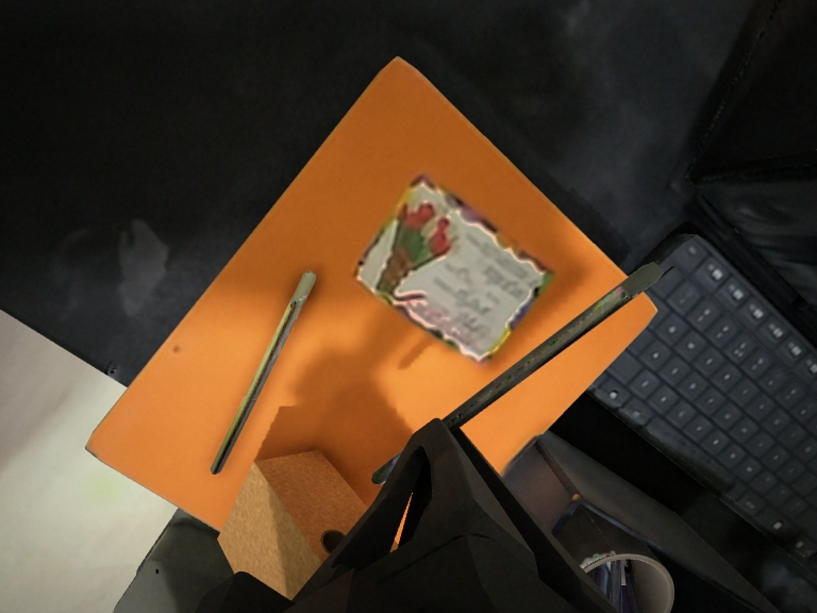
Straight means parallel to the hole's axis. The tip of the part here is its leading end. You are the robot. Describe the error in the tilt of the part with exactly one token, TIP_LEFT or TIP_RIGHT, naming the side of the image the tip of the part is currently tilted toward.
TIP_LEFT

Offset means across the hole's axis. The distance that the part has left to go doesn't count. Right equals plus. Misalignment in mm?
1.8 mm

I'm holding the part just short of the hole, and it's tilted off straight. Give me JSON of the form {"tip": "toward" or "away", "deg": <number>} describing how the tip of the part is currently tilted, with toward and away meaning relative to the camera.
{"tip": "away", "deg": 5}

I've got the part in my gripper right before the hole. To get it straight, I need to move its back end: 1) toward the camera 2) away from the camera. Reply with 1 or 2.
2

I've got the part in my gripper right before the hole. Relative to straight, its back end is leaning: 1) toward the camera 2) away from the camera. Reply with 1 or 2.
1

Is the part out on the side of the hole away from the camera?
Yes

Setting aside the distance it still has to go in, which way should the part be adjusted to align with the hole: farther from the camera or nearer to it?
Nearer
